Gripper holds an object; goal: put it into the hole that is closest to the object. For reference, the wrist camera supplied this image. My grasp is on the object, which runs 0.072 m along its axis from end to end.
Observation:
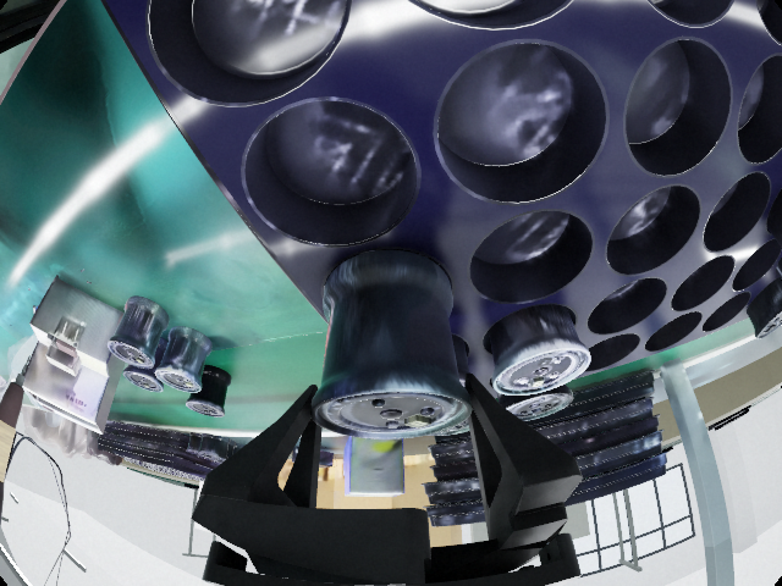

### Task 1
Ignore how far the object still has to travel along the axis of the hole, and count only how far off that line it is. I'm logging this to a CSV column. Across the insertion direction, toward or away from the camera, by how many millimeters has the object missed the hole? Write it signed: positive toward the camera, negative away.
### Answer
3.3
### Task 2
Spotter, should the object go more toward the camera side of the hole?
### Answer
No
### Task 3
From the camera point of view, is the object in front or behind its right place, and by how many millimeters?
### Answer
In front, 3.3 mm
